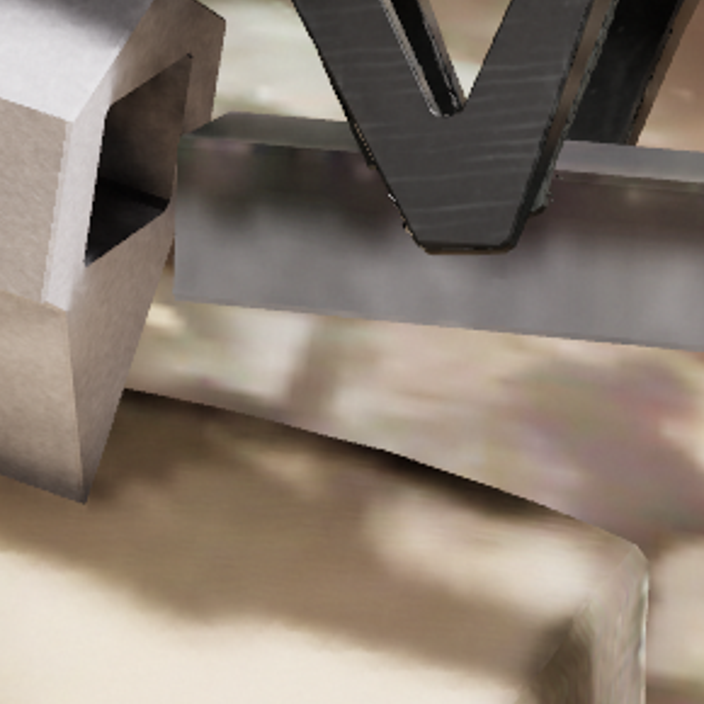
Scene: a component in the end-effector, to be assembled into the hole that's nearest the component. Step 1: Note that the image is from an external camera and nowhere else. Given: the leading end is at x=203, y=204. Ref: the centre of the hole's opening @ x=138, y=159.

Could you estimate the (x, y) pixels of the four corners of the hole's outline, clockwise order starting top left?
x=106, y=107, x=194, y=49, x=169, y=208, x=81, y=270
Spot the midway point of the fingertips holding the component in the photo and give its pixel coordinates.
x=495, y=264
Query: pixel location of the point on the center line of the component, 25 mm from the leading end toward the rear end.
x=405, y=223
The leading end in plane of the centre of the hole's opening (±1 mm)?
no
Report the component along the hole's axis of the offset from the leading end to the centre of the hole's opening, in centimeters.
1.15
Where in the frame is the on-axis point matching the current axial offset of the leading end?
x=223, y=188
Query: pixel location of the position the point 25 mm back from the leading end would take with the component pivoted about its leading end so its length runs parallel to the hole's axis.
x=392, y=269
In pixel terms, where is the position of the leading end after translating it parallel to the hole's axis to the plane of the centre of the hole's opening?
x=118, y=175
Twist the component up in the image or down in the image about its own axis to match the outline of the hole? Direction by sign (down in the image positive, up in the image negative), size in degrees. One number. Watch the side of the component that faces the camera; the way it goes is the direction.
+10
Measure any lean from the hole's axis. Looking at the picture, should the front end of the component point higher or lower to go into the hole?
higher
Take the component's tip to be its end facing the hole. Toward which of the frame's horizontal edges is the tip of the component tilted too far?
Toward the bottom edge
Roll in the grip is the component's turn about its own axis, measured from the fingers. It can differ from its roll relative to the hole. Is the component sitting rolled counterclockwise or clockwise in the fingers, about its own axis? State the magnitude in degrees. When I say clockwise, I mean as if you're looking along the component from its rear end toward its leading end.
23° counterclockwise
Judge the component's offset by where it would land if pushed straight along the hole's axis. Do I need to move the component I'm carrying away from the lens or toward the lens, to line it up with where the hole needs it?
I need to move it away from the lens.
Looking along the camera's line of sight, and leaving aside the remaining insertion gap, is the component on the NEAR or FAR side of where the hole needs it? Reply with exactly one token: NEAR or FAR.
NEAR
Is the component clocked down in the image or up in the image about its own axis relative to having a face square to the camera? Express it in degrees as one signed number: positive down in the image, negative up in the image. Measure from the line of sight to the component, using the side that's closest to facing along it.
+12
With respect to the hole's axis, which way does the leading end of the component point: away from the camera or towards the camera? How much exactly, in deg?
3° towards
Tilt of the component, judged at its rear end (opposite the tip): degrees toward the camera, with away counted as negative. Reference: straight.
-3°
